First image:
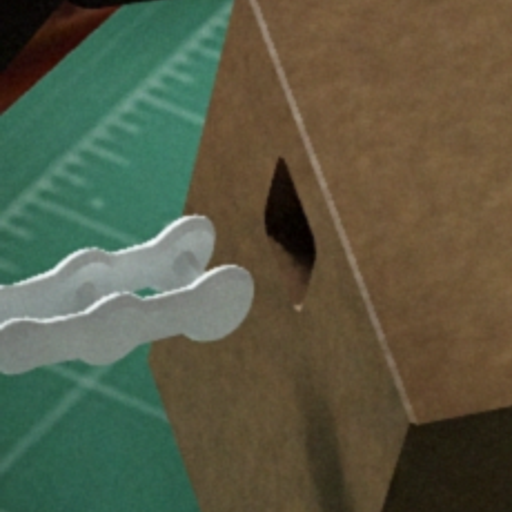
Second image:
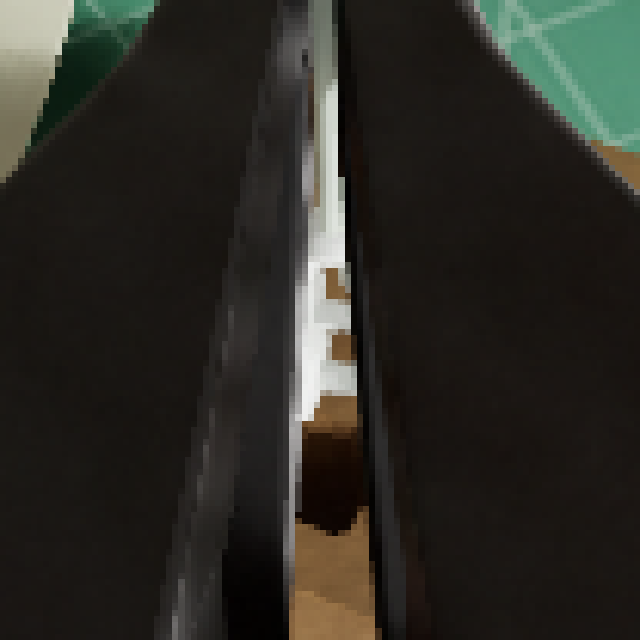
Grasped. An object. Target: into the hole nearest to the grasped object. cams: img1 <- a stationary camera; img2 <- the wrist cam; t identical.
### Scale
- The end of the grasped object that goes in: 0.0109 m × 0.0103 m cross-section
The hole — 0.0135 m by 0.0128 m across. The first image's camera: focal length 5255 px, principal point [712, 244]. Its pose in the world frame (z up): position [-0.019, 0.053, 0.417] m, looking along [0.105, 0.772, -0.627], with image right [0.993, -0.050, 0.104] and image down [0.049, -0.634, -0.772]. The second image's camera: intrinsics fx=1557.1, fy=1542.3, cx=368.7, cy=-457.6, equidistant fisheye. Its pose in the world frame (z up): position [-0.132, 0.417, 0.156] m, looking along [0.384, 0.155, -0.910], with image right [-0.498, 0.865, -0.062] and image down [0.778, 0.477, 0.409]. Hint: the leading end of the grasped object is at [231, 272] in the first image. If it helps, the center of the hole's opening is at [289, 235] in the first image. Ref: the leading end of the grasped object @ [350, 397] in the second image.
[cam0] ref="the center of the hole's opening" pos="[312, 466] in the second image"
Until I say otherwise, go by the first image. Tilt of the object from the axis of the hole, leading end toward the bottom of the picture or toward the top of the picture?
up
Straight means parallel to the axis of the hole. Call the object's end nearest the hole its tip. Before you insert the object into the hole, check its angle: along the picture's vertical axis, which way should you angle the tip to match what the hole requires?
Down
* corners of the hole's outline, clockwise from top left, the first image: [280, 148], [318, 249], [298, 321], [261, 221]
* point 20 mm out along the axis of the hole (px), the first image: [104, 269]
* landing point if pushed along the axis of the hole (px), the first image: [278, 263]
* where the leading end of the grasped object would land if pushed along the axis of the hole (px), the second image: [342, 423]
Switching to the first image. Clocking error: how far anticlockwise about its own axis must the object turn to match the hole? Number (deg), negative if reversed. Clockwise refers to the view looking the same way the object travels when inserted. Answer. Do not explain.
-10.6
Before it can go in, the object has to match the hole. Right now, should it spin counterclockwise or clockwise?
clockwise
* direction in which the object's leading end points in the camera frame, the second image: [0.05, 0.85, 0.53]
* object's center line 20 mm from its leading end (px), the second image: [337, 303]
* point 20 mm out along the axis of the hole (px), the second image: [343, 360]
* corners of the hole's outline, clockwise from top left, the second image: [279, 395], [395, 441], [347, 540], [225, 490]
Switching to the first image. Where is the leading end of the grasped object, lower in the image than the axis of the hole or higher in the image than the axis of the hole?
lower
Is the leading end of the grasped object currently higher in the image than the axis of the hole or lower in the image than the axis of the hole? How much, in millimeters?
2.7 mm lower
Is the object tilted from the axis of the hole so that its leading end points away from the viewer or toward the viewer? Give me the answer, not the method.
away
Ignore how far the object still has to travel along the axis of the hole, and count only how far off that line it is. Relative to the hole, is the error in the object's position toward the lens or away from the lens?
Away from the lens
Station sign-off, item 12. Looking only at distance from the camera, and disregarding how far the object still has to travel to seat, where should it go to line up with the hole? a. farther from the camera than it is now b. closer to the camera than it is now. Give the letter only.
b
